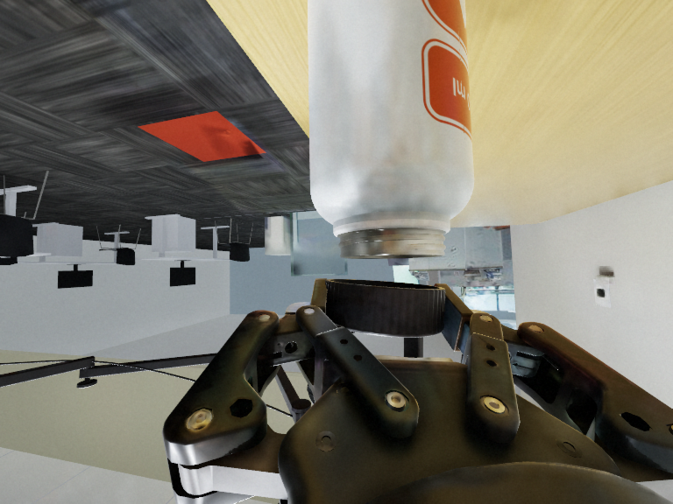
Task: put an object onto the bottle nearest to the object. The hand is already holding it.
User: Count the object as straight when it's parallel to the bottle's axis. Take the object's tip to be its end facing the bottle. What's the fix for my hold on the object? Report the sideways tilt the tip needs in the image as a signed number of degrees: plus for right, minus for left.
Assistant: -4.5°
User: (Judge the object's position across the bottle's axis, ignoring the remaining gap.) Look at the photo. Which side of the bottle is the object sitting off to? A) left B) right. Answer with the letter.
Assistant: A
